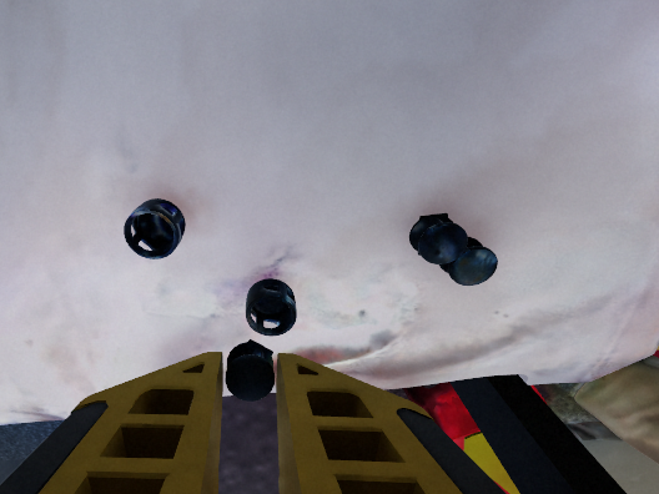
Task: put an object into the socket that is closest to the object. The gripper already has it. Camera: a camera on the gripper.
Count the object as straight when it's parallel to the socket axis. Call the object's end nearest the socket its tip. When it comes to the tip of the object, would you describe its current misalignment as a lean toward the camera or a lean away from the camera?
Away
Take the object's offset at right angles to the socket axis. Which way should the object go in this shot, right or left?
It should go right.
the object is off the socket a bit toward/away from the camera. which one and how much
away, 4.9 mm
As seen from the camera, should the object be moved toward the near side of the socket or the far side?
near
